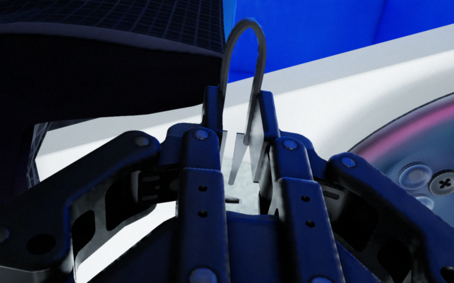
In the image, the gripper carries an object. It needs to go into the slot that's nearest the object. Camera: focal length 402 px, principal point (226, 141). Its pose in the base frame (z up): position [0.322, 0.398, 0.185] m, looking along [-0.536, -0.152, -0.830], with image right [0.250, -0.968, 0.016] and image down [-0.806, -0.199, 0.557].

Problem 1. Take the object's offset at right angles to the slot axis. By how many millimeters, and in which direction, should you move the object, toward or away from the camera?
1.7 mm away from the camera
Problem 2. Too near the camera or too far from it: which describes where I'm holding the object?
Too near the camera.
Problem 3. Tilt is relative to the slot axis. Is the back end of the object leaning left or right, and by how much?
Left, 7°
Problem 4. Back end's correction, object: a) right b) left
a
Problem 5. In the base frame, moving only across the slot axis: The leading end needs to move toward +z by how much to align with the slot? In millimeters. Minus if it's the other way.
-1.3
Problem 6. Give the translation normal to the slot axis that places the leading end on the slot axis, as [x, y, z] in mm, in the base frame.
[0.0, -2.0, -1.3]
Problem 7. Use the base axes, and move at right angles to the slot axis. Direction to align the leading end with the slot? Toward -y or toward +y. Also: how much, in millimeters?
-y, 2.0 mm
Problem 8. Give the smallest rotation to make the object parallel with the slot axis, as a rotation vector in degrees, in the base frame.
[0, -5, -6]
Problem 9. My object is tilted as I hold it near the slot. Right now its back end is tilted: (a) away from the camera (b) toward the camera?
a
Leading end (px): (223, 183)
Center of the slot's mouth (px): (222, 198)
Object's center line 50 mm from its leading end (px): (239, 85)
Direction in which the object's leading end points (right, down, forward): [-0.14, 0.87, 0.48]
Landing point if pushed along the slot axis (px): (218, 199)
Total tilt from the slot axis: 8°
